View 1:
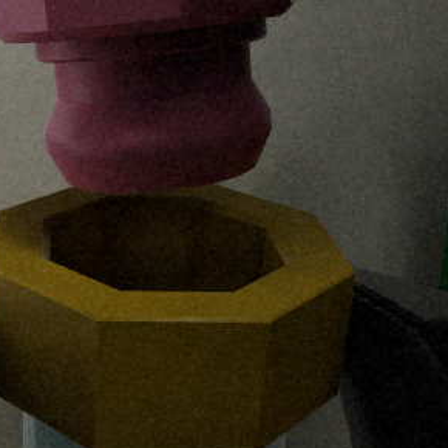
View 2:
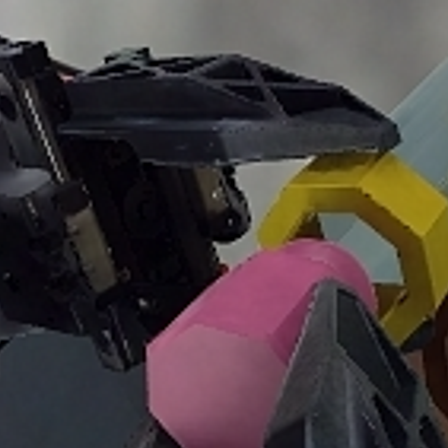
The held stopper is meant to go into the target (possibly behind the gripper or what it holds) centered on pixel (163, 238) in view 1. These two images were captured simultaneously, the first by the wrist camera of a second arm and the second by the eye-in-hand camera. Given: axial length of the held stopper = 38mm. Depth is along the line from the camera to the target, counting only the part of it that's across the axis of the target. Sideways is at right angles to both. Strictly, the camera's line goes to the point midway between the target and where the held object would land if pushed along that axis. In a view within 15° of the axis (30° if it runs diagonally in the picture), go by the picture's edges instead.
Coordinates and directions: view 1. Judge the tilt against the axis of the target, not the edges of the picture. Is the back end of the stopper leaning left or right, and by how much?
Left, 7.8°
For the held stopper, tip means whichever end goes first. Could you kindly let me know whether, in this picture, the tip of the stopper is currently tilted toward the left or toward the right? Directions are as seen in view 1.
The tip is tilted toward the right.
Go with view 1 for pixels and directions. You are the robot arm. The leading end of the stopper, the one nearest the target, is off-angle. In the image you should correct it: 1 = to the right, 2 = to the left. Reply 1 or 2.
2
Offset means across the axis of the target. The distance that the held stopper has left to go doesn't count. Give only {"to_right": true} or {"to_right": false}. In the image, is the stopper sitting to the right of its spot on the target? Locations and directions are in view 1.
{"to_right": false}
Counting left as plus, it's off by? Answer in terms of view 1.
0.7 mm
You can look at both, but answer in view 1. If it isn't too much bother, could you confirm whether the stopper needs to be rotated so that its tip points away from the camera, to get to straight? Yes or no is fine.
Yes
